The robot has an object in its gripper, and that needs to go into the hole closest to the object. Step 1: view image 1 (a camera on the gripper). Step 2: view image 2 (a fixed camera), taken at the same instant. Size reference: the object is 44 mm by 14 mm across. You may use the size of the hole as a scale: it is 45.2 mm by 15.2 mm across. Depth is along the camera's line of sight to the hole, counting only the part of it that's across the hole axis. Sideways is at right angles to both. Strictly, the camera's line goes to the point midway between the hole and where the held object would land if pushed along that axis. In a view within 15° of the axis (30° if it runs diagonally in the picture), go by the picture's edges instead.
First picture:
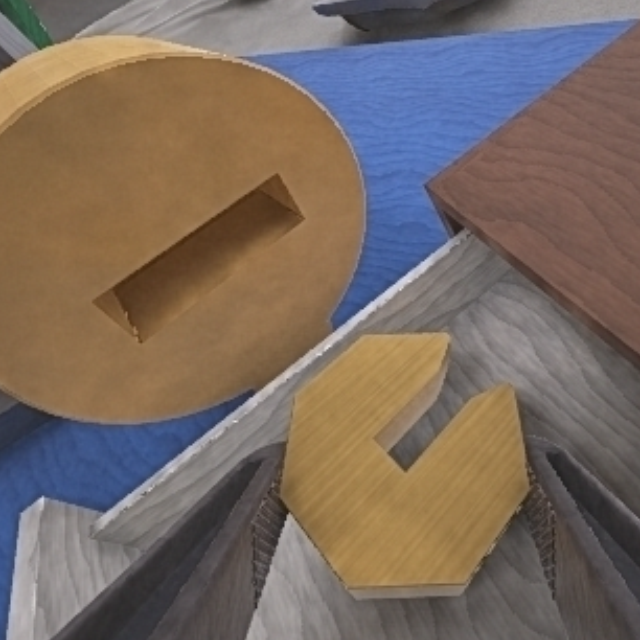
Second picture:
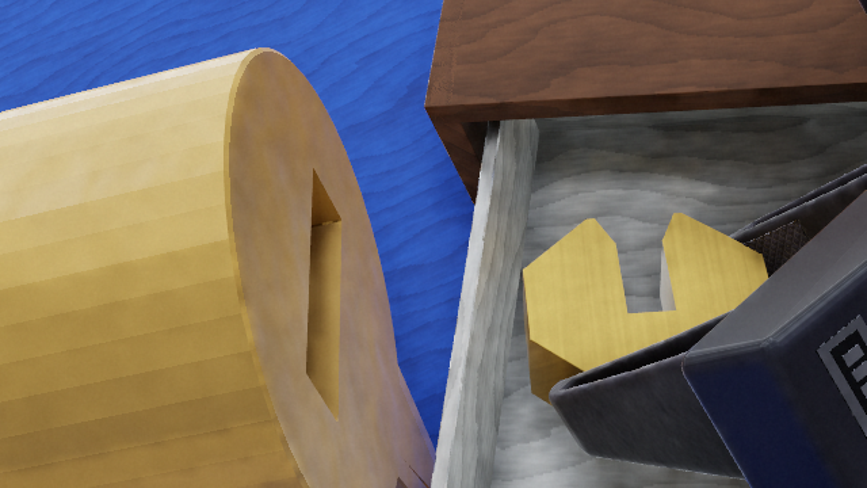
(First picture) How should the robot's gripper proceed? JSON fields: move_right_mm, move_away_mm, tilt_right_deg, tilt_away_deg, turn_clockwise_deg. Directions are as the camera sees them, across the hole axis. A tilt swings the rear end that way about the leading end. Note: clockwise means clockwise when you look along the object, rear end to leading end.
{"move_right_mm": -0.4, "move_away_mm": -25.5, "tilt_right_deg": 0, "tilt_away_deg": -14, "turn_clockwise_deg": -8}

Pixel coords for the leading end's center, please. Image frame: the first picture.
(334, 377)

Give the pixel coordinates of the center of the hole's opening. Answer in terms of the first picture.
(212, 255)

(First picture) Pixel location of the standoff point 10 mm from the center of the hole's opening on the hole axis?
(229, 273)

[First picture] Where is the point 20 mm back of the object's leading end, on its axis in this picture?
(398, 443)

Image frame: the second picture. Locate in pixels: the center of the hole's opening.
(325, 291)

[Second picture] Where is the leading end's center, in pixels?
(526, 331)

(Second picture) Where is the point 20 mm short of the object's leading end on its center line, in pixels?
(636, 323)

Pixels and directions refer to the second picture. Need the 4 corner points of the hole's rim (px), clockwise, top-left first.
(313, 167), (341, 219), (337, 422), (305, 373)

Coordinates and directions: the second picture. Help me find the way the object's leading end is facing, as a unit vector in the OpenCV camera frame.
[-1.00, 0.07, 0.02]

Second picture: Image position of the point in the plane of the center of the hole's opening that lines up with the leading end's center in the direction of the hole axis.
(372, 362)

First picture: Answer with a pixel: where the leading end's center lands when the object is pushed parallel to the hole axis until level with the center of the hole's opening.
(273, 315)

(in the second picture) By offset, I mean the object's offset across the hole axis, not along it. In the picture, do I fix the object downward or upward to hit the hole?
Fix it upward in the picture.

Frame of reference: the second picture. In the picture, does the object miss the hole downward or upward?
It misses downward in the picture.

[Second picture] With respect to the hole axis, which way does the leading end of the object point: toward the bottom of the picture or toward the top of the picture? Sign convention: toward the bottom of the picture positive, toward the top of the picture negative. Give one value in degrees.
-8

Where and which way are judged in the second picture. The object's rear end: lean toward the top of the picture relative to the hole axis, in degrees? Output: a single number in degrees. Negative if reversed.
-8
